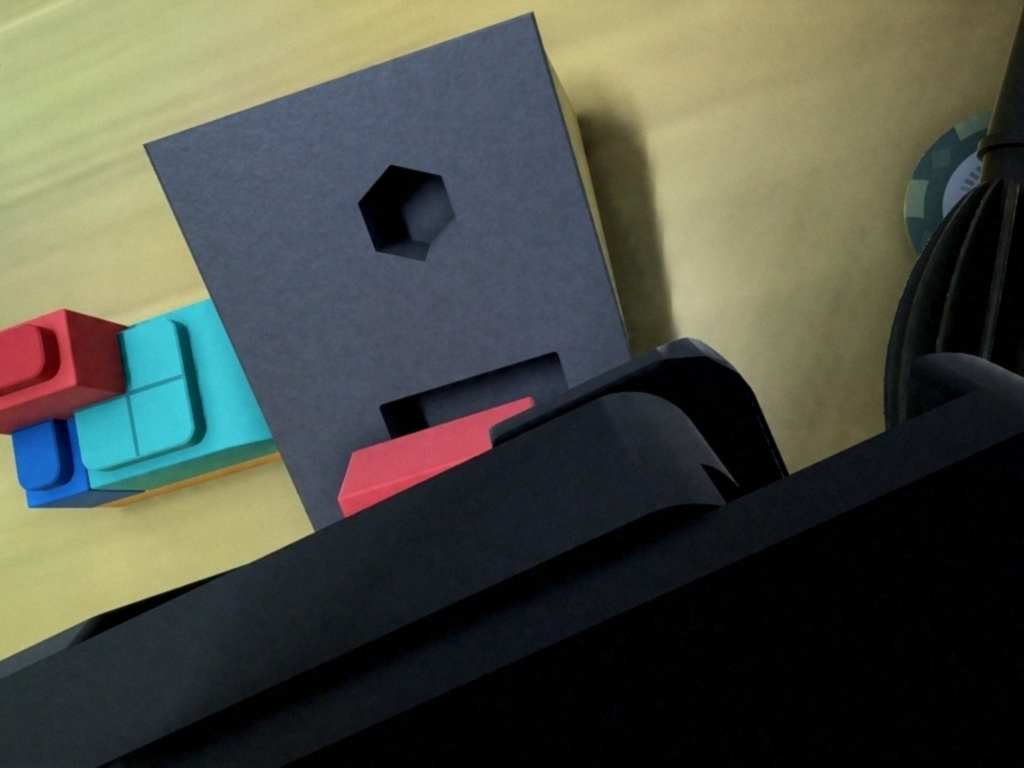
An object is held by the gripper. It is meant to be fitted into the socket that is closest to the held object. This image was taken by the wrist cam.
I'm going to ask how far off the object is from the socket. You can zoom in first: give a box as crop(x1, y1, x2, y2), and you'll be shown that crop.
crop(300, 290, 700, 690)
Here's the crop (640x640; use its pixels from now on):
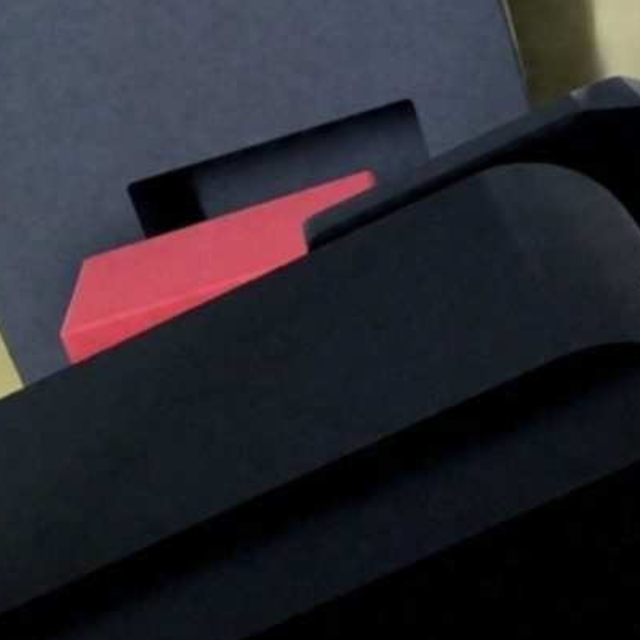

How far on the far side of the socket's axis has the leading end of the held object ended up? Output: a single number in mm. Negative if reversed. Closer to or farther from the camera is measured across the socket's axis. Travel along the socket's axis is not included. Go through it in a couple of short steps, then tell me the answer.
Leading end at [249, 281], socket at [290, 208]
Gap along the axis ≈ 8.3 mm
Pushed straight in, it lands at [252, 249]
Its miss has a component of 42.6 px farther from the camera
Scale that way ≈ 8.38 px/mm
Offset = 42.6 / 8.38 = 5.1 mm
Final answer: 5.1

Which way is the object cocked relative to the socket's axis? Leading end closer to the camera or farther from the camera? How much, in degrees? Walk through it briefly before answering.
Leading end at [249, 281]
10 mm back along its center line: [248, 318]
If it were straight, that would be at [245, 324]
The difference has a component of 6.2 px closer to the camera
At about 9.09 px/mm, that's 6.2 / 9.09 = 0.7 mm
Its tail end leans asin(0.7 / 10) = 4° that way, so its leading end points farther from the camera
Final answer: farther, 4 degrees

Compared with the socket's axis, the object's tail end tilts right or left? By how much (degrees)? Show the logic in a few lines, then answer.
Leading end at [249, 281]
10 mm back along its center line: [248, 318]
If it were straight, that would be at [245, 324]
The difference has a component of 2.5 px right
At about 10.13 px/mm, that's 2.5 / 10.13 = 0.2 mm
Its tail end leans asin(0.2 / 10) = 1° that way, so its leading end points left
Final answer: right, 1 degree

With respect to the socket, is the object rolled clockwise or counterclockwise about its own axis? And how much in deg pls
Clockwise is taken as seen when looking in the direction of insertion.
0 degrees

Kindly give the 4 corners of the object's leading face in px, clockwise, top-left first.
[82, 259], [371, 169], [414, 302], [132, 389]

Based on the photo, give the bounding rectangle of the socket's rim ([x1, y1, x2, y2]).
[124, 96, 454, 314]

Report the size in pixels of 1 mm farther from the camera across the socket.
8.5

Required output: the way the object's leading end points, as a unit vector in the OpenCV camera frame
[-0.05, -0.28, 0.96]
